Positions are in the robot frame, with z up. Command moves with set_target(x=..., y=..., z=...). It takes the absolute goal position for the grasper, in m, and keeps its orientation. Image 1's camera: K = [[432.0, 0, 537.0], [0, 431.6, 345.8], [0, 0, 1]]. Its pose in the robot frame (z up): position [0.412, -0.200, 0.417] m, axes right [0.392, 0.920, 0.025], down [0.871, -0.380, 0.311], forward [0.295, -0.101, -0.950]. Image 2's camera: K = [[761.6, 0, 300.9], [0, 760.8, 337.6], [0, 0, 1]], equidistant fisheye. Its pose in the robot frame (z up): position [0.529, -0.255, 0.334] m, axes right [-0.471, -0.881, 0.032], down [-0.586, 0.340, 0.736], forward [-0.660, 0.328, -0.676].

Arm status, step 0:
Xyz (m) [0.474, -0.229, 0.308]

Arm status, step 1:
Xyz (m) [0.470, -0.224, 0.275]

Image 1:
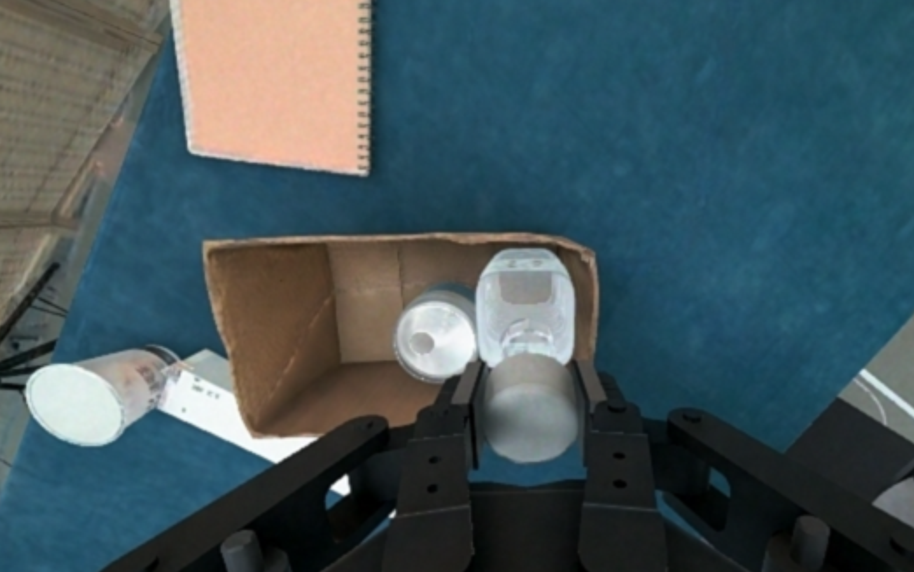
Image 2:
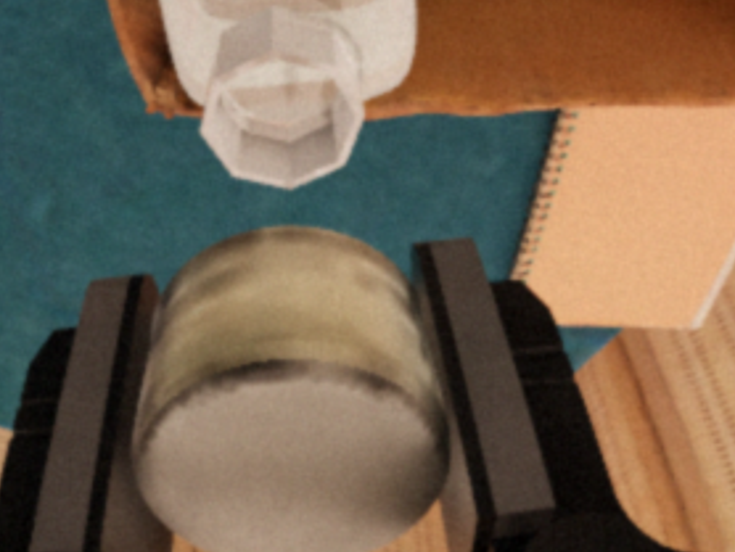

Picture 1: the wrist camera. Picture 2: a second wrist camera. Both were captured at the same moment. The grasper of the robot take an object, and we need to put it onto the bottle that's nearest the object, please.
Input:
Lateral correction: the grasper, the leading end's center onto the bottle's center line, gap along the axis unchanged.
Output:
set_target(x=0.472, y=-0.225, z=0.275)
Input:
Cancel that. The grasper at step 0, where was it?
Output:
[0.474, -0.229, 0.308]
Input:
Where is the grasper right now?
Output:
[0.470, -0.224, 0.275]
